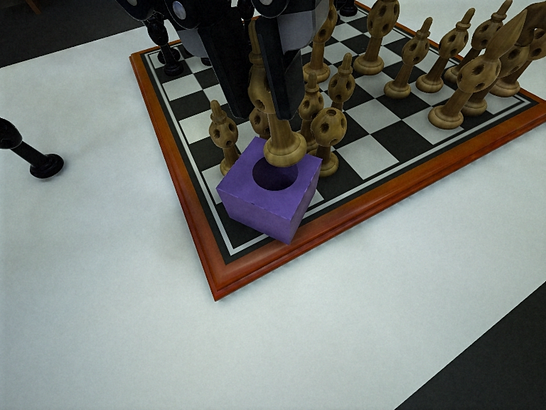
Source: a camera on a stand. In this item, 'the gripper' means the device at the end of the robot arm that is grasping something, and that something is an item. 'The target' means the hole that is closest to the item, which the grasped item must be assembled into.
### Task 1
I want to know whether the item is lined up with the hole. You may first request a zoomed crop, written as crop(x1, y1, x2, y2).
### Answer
crop(110, 0, 410, 300)
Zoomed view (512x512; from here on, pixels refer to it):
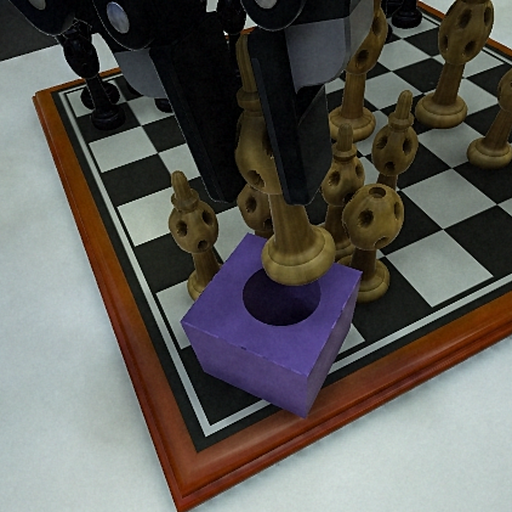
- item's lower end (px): (299, 260)
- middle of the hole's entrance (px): (281, 293)
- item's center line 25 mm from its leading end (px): (285, 202)
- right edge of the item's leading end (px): (335, 253)
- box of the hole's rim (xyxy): [242, 263, 320, 325]
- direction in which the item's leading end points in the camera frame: [0.22, 0.54, 0.81]
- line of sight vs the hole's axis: 38.6°
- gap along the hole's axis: 9.7 mm
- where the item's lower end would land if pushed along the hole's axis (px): (299, 277)
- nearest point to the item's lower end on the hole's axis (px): (280, 276)

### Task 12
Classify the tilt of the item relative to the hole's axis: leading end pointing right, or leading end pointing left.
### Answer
right

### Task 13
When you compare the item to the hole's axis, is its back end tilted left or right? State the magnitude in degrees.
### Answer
10.3° left

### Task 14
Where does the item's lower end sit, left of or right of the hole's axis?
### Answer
right

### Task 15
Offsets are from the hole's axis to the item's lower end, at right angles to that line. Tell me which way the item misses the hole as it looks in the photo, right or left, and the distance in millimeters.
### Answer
Right, 7.2 millimeters

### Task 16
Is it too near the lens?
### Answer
No

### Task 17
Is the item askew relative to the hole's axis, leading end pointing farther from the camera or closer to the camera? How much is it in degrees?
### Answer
3.6° closer

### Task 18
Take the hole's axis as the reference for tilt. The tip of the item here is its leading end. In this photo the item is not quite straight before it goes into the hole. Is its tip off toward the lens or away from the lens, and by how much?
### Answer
Toward the lens, 3.6°
